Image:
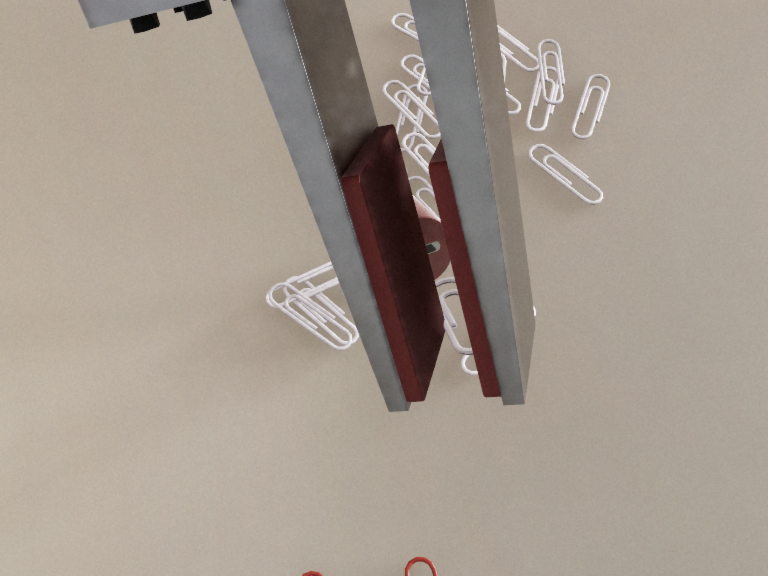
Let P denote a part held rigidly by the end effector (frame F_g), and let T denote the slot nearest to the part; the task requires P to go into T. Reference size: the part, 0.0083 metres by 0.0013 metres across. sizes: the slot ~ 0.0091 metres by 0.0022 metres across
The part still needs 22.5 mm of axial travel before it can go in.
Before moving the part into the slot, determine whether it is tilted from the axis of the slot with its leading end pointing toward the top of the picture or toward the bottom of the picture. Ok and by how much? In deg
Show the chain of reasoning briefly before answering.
Leading end at [442, 280]
10 mm back along its center line: [453, 301]
If it were straight, that would be at [459, 299]
The difference has a component of 0.8 px toward the bottom of the picture
At about 4.56 px/mm, that's 0.8 / 4.56 = 0.2 mm
Its back end leans asin(0.2 / 10) = 1° that way, so its leading end points toward the top of the picture
Final answer: up, 1°
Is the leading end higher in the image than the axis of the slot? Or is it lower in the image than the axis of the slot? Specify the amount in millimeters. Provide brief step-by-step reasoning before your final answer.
Leading end at [442, 280], slot at [418, 252]
Gap along the axis ≈ 22.5 mm
Pushed straight in, it lands at [408, 242]
Its miss has a component of 11.1 px toward the top of the picture
Scale that way ≈ 3.97 px/mm
Offset = 11.1 / 3.97 = 2.8 mm
Final answer: higher, 2.8 mm
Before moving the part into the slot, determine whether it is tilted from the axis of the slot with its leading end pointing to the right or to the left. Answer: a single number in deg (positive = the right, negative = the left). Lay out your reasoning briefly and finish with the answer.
Leading end at [442, 280]
10 mm back along its center line: [453, 301]
If it were straight, that would be at [459, 299]
The difference has a component of 6.0 px to the left
At about 4.75 px/mm, that's 6.0 / 4.75 = 1.3 mm
Its back end leans asin(1.3 / 10) = 7° that way, so its leading end points to the right
Final answer: 7
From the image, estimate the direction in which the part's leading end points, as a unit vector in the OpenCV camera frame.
[-0.16, -0.43, 0.89]
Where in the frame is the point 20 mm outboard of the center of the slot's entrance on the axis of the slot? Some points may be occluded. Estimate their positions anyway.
[449, 286]
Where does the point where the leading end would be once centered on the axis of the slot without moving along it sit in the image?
[453, 290]
